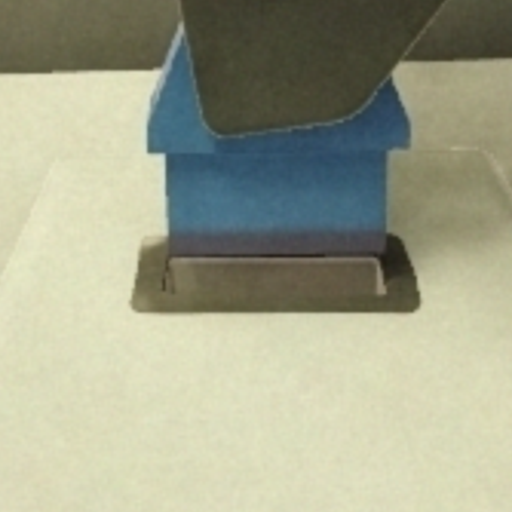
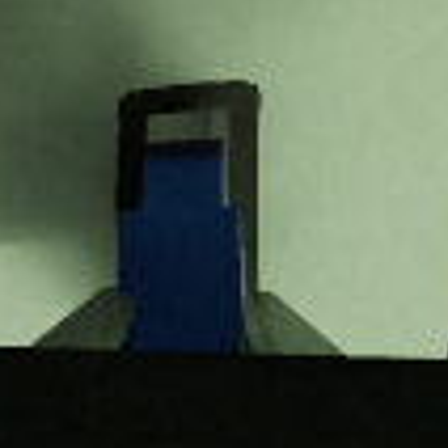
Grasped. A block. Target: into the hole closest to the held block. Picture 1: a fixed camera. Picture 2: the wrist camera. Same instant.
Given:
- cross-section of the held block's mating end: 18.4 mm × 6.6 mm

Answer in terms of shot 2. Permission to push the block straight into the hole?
No. Swing the block's back end 9° right and 3° away from the camera, pivoting on its leading end. Twist it 4° clockwise, as seen from its back end. Then guide it straight in.

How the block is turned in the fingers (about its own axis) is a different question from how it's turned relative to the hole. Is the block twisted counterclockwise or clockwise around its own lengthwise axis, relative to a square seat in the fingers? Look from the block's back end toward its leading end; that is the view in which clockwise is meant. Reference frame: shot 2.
counterclockwise
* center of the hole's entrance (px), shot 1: x=272, y=270
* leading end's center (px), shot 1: x=272, y=239
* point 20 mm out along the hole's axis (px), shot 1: x=266, y=61
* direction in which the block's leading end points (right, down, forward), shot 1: [0.03, 0.98, 0.20]
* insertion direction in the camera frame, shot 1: [0.07, 0.94, 0.34]
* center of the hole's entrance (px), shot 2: x=188, y=213
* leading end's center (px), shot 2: x=191, y=240
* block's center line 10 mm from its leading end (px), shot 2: x=188, y=334
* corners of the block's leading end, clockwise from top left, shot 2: x=145, y=142, x=223, y=138, x=237, y=336, x=160, y=340
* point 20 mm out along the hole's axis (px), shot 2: x=221, y=411
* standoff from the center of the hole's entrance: 3.2 mm
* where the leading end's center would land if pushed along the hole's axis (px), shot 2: x=187, y=212
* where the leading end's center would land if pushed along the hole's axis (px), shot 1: x=273, y=270
